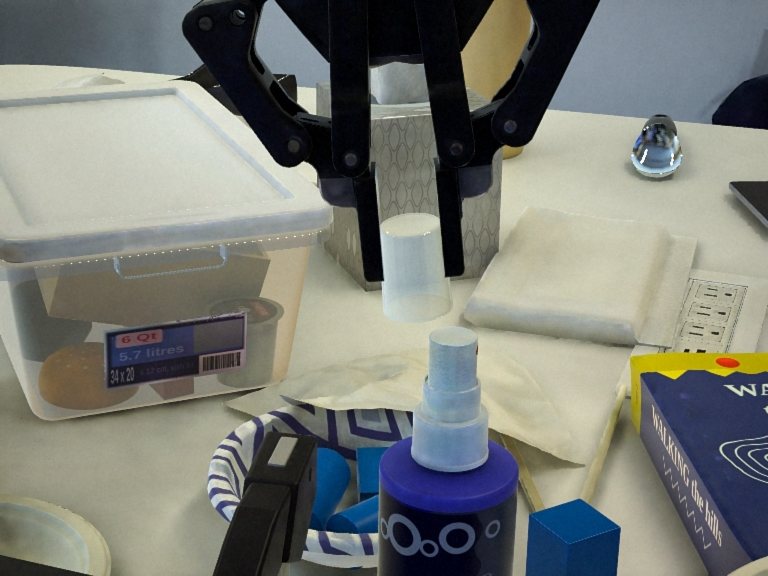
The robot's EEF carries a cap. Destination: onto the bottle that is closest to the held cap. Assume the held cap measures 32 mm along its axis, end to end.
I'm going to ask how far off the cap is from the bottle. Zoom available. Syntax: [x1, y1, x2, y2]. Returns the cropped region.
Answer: [320, 190, 550, 420]
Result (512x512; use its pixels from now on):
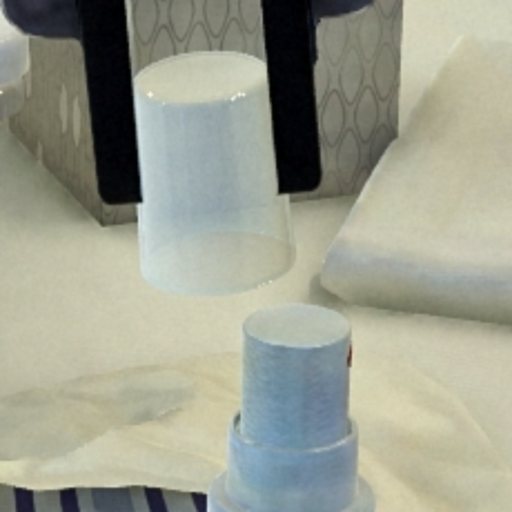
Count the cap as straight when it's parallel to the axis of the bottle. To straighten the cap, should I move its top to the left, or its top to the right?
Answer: Top to the right
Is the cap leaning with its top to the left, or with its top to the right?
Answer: Top to the left
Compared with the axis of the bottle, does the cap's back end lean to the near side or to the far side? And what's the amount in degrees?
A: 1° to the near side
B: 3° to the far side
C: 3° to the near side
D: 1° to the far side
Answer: C
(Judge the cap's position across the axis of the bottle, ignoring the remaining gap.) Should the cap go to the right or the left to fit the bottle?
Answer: It should go to the right.
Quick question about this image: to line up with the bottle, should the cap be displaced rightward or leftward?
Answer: It should be displaced rightward.
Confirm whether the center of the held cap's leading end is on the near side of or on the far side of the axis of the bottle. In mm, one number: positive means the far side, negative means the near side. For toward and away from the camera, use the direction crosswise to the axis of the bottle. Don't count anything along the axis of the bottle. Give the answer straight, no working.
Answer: -1
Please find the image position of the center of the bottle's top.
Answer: (297, 323)
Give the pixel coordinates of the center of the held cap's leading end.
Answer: (218, 262)
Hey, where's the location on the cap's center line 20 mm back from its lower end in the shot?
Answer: (207, 144)
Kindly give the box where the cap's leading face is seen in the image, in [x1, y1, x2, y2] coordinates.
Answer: [141, 229, 296, 296]
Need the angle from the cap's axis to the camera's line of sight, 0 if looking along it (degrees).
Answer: 65
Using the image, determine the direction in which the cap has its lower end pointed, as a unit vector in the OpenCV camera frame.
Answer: [0.10, 0.91, 0.41]
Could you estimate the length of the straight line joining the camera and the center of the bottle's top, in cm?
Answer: 49.4 cm
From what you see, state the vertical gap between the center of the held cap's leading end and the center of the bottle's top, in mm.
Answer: 11
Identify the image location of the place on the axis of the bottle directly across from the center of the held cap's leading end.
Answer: (299, 262)
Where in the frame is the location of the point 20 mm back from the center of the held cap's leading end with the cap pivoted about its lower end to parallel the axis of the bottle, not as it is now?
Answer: (222, 142)
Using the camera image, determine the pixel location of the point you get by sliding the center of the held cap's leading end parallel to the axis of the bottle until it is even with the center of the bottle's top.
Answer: (216, 323)
